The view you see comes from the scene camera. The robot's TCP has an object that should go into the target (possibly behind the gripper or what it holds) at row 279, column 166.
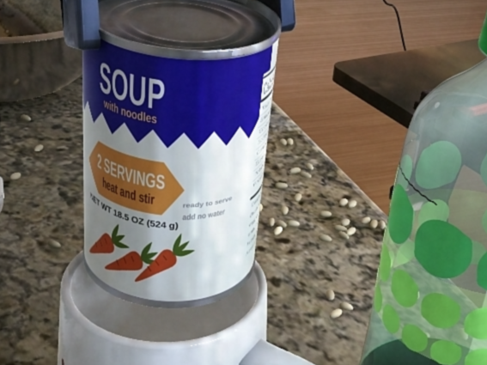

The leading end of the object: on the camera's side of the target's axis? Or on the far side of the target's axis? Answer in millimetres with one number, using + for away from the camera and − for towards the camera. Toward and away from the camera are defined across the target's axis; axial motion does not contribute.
9
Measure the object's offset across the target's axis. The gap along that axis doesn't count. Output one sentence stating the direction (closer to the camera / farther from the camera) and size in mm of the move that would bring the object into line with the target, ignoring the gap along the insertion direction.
Move it 9 mm closer to the camera.
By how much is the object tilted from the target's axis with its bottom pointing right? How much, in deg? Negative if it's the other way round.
-1
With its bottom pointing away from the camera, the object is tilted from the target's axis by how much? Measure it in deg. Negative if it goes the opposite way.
0
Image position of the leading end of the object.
[170, 255]
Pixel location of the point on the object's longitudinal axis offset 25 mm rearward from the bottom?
[173, 208]
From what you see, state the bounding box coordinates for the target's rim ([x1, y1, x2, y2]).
[69, 229, 259, 340]
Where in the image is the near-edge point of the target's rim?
[164, 341]
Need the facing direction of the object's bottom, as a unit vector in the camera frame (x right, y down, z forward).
[-0.13, 0.85, 0.51]
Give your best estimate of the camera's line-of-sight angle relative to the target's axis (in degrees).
54
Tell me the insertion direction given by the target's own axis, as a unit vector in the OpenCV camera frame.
[-0.12, 0.86, 0.50]
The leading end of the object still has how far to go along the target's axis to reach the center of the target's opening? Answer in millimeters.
6 mm
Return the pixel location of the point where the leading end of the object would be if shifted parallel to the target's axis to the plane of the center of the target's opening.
[170, 267]
